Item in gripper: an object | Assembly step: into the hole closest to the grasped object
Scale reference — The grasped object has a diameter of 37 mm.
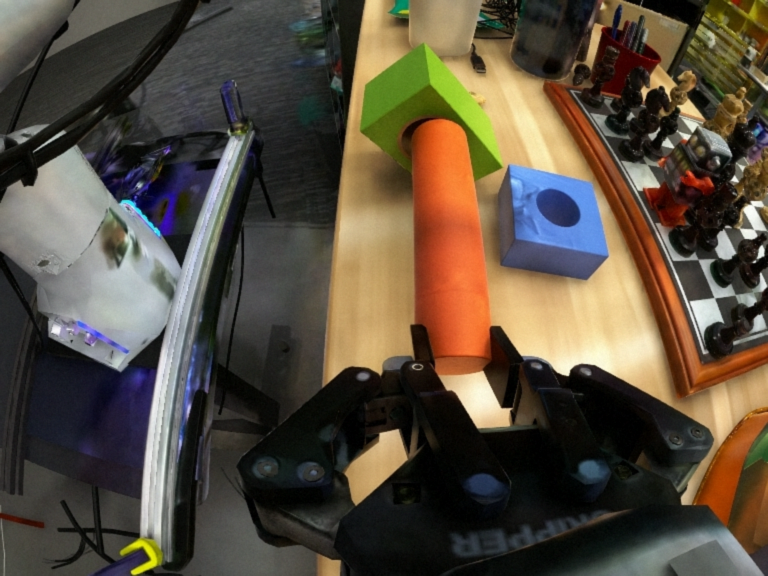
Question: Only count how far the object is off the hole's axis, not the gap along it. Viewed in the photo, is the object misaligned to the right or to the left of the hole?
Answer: Right

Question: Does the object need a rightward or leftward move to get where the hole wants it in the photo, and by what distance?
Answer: Leftward, 6 mm

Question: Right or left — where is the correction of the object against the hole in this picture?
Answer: Left

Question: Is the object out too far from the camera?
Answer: No

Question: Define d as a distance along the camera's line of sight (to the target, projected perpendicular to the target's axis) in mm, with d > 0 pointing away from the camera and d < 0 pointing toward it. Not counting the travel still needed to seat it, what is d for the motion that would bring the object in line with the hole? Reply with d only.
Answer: 5
